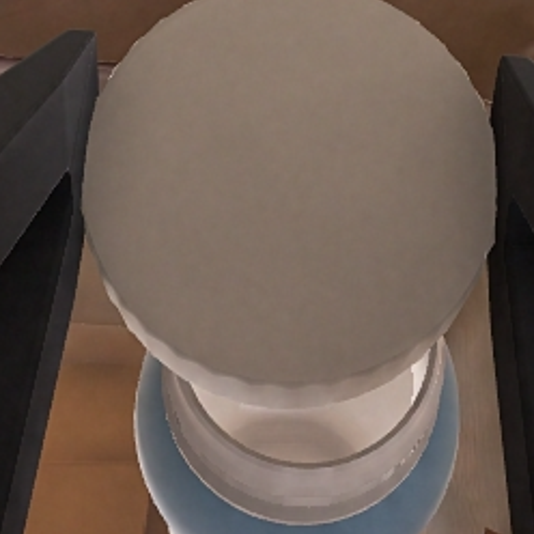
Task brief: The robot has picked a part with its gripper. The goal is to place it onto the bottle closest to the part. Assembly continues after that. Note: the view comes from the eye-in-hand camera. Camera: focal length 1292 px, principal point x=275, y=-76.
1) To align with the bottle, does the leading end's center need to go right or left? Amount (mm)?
3.4 mm right
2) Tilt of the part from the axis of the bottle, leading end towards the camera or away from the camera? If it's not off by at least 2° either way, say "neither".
away
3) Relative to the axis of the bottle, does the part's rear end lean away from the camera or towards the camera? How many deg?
5.7° towards
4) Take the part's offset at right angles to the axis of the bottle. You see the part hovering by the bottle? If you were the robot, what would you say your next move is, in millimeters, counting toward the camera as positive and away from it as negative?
+2.1 mm
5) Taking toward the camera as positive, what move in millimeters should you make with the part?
2.1 mm
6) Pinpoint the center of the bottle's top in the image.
x=306, y=329
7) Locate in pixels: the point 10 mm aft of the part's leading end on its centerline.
x=289, y=176
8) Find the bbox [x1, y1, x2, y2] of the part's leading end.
[93, 29, 480, 410]
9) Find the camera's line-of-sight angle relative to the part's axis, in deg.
16.6
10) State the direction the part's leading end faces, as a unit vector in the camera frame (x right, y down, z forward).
[-0.01, 0.48, 0.88]
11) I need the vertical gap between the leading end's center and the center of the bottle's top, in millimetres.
34.4
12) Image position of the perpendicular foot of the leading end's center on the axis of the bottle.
x=317, y=228
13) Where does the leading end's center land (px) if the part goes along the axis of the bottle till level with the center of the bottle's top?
x=281, y=310
